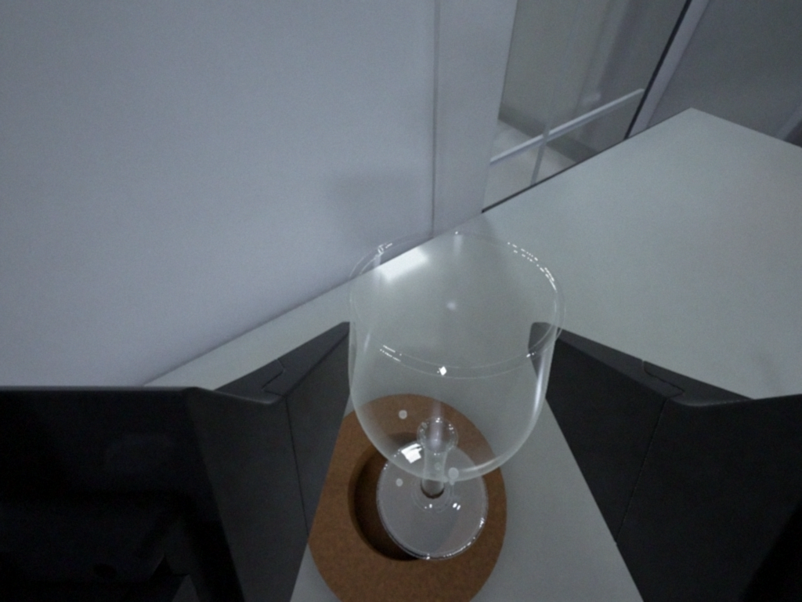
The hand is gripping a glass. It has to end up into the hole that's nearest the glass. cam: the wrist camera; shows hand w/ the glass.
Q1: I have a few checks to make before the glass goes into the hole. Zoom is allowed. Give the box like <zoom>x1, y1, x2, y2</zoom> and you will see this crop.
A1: <zoom>250, 172, 680, 602</zoom>
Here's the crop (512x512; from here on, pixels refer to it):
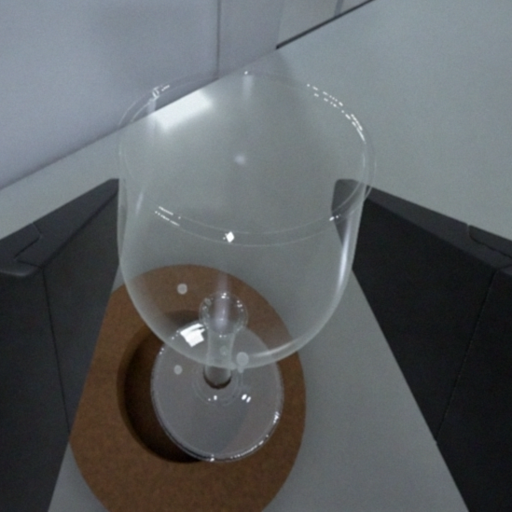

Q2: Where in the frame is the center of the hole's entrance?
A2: (183, 379)

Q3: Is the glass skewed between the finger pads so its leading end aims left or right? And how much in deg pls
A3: 1° right

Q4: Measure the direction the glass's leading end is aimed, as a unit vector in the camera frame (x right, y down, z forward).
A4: [0.03, 0.73, 0.69]

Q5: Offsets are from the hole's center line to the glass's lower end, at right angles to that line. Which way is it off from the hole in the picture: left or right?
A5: Right

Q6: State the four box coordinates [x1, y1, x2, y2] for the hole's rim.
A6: [116, 309, 251, 464]

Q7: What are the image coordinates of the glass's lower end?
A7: (216, 382)

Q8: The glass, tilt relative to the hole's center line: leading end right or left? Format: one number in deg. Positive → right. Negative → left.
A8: -2

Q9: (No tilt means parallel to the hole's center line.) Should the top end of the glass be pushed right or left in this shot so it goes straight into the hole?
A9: Left.

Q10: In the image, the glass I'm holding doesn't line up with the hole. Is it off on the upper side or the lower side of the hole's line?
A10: lower

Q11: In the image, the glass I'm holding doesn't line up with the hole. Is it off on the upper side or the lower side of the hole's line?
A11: lower

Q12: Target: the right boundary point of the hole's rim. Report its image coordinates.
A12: (251, 379)

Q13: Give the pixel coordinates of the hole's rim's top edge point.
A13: (183, 309)

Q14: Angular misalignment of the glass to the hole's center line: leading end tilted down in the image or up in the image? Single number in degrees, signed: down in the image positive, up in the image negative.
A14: +11

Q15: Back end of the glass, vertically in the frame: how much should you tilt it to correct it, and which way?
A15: 11°, down

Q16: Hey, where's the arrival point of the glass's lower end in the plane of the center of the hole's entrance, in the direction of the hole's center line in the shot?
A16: (216, 384)

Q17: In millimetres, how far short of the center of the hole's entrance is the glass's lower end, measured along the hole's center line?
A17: Unclear when looking along the axis: roughly 0 to 21 mm. A side view would settle it.

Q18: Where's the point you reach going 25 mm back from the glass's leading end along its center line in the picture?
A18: (218, 360)

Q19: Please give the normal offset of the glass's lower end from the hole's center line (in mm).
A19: 15
